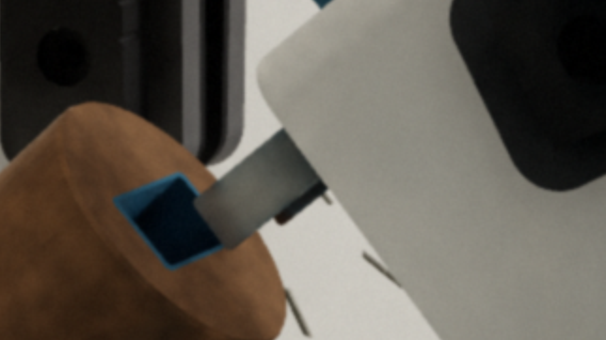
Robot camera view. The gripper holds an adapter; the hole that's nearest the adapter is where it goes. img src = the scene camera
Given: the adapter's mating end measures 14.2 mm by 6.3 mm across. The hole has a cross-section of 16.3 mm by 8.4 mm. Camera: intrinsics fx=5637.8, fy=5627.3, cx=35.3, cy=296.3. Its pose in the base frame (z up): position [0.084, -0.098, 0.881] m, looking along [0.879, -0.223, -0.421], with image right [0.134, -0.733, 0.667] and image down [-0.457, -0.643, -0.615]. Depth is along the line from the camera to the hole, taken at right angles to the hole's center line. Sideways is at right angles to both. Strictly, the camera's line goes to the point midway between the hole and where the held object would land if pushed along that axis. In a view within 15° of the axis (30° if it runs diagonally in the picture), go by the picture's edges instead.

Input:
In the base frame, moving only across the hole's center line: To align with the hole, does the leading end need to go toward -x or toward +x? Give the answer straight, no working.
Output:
-x

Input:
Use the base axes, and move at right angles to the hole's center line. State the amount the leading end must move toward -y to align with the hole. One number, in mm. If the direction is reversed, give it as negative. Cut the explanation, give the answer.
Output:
-4.0

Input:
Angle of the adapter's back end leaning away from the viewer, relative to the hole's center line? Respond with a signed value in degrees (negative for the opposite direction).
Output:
-3.3

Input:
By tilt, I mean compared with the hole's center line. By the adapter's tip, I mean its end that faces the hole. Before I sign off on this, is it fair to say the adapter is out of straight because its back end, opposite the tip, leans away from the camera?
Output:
No

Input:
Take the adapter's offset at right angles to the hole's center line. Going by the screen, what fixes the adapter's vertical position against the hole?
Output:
Bring it higher

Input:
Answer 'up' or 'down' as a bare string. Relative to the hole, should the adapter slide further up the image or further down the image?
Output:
up

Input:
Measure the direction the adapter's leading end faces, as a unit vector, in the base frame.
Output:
[0.07, 0.04, -1.00]

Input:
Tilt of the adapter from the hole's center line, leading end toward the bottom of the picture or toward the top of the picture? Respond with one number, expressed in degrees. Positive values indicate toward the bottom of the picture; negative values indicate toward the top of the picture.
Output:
-3.0

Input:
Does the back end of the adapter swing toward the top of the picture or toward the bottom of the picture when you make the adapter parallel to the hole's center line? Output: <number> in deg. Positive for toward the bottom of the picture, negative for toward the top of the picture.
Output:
-3.0

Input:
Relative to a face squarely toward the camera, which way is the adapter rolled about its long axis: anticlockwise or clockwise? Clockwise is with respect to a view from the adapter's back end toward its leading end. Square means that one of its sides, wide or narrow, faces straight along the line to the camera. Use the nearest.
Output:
clockwise

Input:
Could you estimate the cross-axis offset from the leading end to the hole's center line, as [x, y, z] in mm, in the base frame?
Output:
[-0.9, 4.0, 0.0]

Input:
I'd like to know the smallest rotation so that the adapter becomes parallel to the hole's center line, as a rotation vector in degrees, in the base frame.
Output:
[-2, 4, 0]

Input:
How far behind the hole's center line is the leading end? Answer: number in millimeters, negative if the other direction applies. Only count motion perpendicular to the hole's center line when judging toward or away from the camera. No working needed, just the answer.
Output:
+1.9

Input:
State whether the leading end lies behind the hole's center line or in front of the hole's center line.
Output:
behind
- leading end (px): (237, 214)
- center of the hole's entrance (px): (175, 220)
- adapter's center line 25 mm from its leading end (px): (416, 69)
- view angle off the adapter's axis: 63.9 deg
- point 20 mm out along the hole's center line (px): (313, 94)
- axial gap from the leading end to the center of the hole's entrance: 4.6 mm
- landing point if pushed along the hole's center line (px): (206, 242)
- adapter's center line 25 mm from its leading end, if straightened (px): (411, 55)
